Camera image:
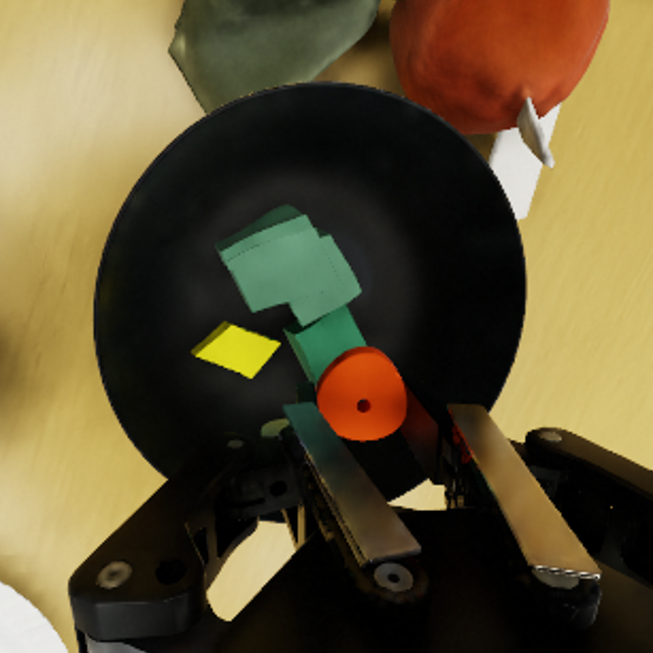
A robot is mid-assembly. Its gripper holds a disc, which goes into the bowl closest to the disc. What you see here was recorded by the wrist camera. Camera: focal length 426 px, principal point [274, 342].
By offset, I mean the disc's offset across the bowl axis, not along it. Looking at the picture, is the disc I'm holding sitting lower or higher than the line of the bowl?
lower
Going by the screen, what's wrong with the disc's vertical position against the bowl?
It's low
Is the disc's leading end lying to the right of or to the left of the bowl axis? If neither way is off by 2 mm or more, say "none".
Right
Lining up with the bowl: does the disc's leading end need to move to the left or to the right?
Left
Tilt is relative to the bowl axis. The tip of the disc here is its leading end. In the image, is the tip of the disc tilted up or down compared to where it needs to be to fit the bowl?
up
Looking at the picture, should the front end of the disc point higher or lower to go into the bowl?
lower
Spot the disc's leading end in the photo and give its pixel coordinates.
[358, 389]
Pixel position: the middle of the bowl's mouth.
[330, 332]
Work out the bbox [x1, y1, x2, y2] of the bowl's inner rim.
[99, 87, 521, 521]
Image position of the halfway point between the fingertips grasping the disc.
[357, 403]
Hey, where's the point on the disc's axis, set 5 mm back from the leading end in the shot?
[360, 395]
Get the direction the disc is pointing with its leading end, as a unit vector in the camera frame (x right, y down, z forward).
[-0.01, -0.37, 0.93]
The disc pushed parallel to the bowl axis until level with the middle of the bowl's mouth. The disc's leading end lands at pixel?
[353, 384]
